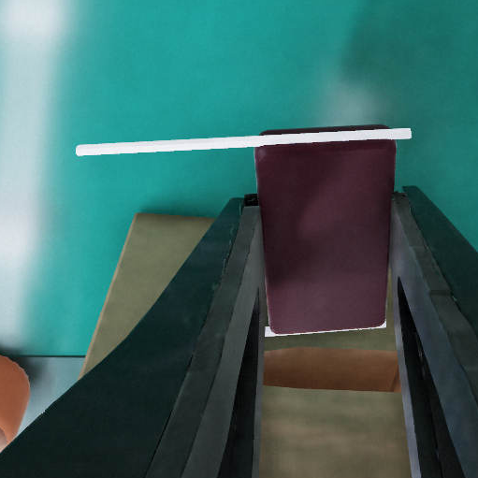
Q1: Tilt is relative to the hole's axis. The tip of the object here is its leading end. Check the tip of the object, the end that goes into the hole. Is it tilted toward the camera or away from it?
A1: Toward the camera
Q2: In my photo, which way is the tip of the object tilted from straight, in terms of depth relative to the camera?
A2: Toward the camera
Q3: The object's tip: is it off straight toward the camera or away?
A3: Toward, by 2.3°.
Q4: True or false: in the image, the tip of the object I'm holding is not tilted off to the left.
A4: True
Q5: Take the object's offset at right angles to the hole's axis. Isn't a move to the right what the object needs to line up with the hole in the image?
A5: Yes
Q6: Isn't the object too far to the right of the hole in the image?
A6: No
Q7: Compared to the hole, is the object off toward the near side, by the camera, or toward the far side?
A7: Toward the near side, 1.9 mm.
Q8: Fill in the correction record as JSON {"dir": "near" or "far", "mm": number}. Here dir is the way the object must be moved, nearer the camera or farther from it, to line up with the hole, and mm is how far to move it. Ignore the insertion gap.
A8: {"dir": "far", "mm": 1.9}
